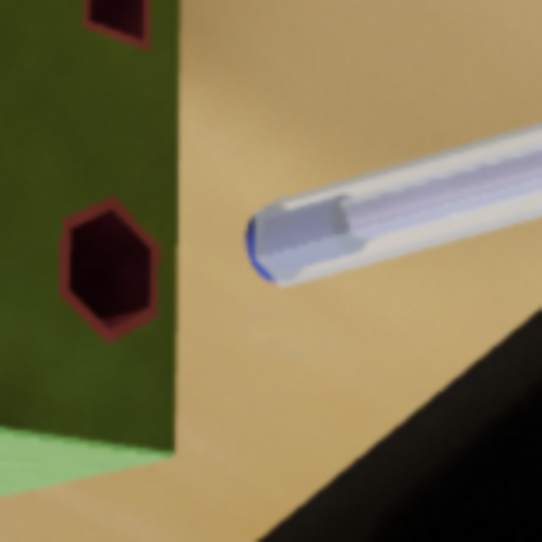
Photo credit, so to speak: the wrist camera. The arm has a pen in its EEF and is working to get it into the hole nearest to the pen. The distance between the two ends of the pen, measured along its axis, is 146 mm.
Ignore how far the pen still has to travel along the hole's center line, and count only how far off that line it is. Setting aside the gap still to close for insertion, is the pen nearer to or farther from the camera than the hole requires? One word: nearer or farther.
nearer

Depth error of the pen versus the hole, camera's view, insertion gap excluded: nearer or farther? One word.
nearer

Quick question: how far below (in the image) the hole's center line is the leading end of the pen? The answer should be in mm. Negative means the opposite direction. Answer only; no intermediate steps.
2

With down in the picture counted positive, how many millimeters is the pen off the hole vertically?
2 mm

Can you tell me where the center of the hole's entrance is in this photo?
[111, 268]

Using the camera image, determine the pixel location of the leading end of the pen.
[267, 251]

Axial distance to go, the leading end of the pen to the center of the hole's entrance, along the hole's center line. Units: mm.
19 mm

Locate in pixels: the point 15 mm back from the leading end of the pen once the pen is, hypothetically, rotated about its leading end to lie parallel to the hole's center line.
[407, 214]
